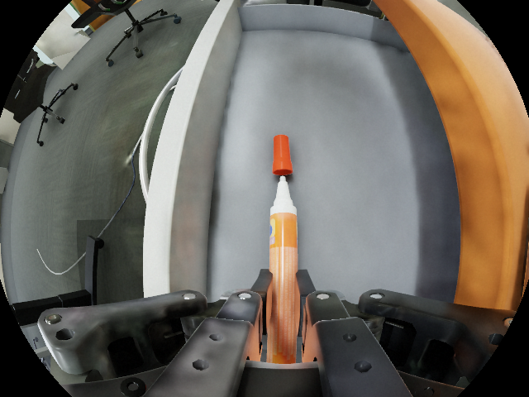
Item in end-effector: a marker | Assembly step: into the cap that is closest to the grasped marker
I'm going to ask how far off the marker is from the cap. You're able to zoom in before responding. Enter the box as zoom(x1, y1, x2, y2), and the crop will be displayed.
zoom(240, 140, 340, 240)
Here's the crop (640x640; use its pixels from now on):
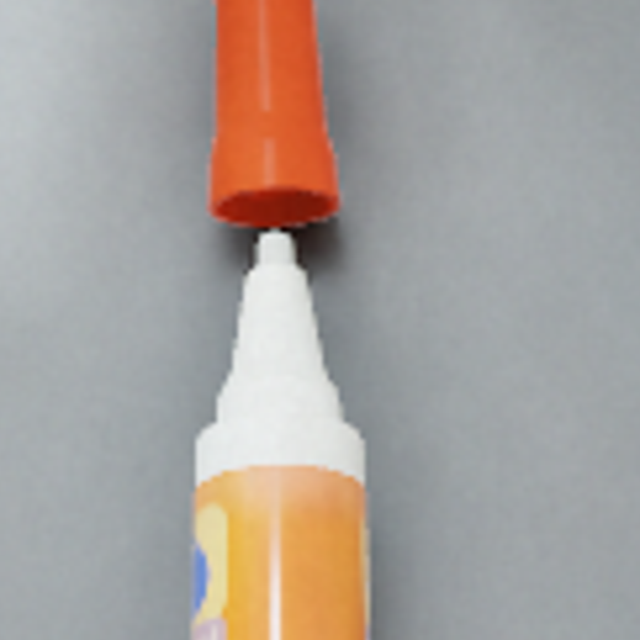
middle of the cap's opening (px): (274, 208)
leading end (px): (275, 236)
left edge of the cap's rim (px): (216, 210)
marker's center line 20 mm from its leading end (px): (278, 411)
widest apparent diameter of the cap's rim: 117 px
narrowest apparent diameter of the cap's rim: 35 px
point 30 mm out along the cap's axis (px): (284, 484)
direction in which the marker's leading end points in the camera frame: [0.03, -0.90, 0.44]
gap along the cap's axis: 4.4 mm
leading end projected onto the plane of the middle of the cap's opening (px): (273, 195)
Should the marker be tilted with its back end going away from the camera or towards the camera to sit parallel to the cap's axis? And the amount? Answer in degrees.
away, 16 degrees
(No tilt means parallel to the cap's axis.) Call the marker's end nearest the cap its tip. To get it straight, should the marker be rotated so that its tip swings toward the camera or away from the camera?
Toward the camera
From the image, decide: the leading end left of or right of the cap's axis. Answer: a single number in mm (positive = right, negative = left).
0.0
